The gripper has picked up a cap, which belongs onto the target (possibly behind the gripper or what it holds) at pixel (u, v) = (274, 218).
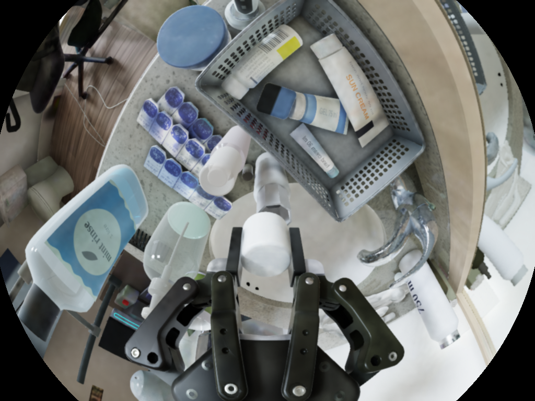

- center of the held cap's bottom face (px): [265, 229]
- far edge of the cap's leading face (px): [266, 245]
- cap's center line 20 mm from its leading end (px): [265, 247]
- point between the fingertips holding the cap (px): [266, 235]
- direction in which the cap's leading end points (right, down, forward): [-0.03, -0.48, 0.88]
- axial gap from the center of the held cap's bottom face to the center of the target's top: 6.8 mm
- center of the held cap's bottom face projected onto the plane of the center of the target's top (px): [265, 224]
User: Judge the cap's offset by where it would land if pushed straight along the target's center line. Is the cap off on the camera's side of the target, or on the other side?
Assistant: the other side
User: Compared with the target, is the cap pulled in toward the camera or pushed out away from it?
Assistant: Pushed out
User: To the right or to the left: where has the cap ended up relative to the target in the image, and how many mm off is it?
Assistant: To the left, 7.5 mm
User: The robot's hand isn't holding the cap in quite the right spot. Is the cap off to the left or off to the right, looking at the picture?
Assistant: It's off to the left.
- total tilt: 3 deg
